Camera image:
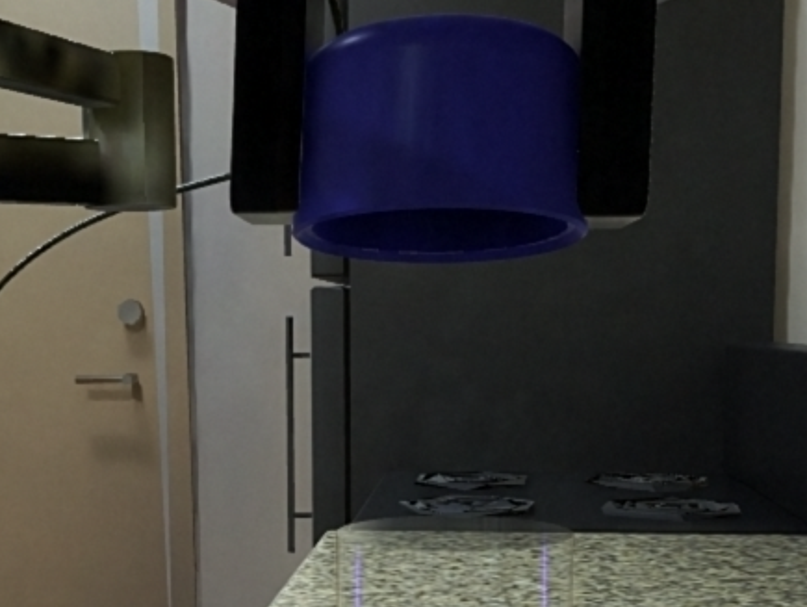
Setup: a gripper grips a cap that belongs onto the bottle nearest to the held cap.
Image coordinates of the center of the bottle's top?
(453, 531)
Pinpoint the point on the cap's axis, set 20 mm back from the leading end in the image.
(440, 52)
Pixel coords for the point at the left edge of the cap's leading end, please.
(293, 240)
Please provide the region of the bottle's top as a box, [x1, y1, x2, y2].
[335, 515, 574, 551]
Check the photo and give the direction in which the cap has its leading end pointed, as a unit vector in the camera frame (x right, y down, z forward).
[-0.02, 1.00, -0.01]
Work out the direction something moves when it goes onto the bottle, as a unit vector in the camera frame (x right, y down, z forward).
[0.02, 0.99, 0.12]
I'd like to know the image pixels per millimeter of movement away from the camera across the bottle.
1.4
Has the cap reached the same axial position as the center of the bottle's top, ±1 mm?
No
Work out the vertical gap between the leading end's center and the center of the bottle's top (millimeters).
31.5 mm
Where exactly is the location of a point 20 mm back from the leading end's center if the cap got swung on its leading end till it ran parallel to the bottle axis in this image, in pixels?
(438, 46)
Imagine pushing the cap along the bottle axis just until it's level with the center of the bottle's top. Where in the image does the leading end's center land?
(437, 529)
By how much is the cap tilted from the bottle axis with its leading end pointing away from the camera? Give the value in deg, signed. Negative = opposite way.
-8
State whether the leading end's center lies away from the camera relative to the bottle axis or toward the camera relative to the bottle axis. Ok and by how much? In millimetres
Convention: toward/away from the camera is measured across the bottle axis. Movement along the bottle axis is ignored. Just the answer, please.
Away, 1.9 mm
